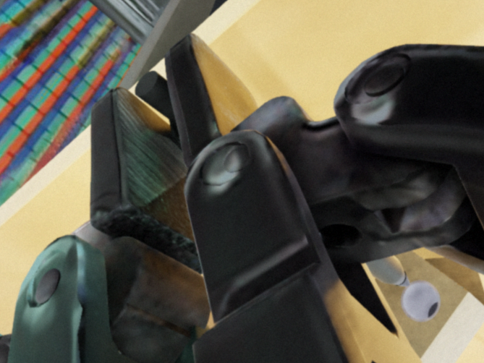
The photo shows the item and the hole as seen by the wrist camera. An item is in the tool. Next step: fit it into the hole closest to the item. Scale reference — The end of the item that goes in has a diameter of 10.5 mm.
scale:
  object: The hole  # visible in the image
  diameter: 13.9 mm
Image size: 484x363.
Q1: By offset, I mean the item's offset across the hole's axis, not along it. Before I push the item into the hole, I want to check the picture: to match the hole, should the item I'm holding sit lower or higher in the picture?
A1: lower
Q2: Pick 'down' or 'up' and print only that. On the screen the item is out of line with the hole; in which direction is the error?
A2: up
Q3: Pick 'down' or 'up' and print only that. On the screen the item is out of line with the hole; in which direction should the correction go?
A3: down
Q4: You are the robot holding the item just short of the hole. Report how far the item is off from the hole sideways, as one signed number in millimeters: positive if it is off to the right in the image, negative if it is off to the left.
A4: -0.9 mm
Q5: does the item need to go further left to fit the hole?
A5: no
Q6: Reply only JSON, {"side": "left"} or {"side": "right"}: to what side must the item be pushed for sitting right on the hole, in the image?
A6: {"side": "right"}
